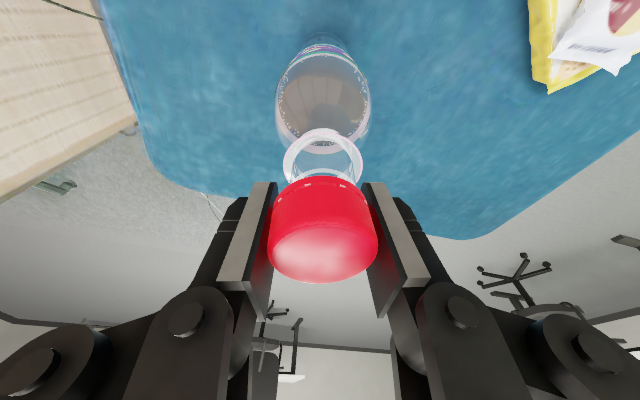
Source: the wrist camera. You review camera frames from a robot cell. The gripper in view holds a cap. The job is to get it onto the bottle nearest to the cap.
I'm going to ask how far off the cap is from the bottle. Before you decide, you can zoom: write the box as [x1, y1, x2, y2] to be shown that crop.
[260, 150, 400, 290]
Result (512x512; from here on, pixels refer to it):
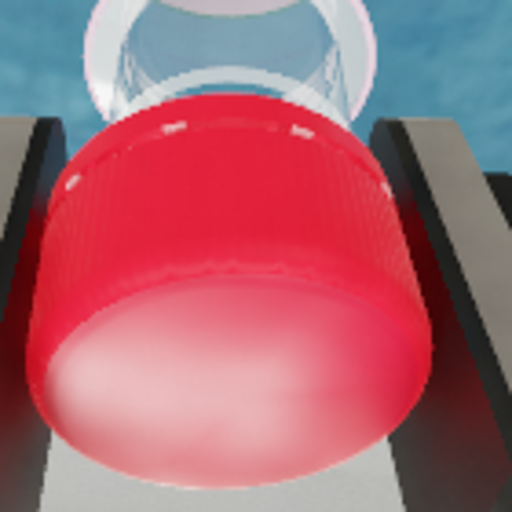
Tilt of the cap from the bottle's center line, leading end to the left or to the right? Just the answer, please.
left
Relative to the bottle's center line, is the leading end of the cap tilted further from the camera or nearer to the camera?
further
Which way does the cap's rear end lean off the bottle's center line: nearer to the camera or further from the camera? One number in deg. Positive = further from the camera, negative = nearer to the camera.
-3
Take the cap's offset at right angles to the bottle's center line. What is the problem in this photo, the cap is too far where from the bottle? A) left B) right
A
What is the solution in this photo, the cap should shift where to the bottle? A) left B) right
B
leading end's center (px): (221, 234)
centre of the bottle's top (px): (229, 172)
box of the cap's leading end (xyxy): [47, 92, 391, 340]
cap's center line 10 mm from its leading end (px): (227, 323)
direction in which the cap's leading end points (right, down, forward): [-0.05, -0.65, 0.76]
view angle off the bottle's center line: 43 degrees
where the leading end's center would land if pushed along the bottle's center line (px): (222, 171)
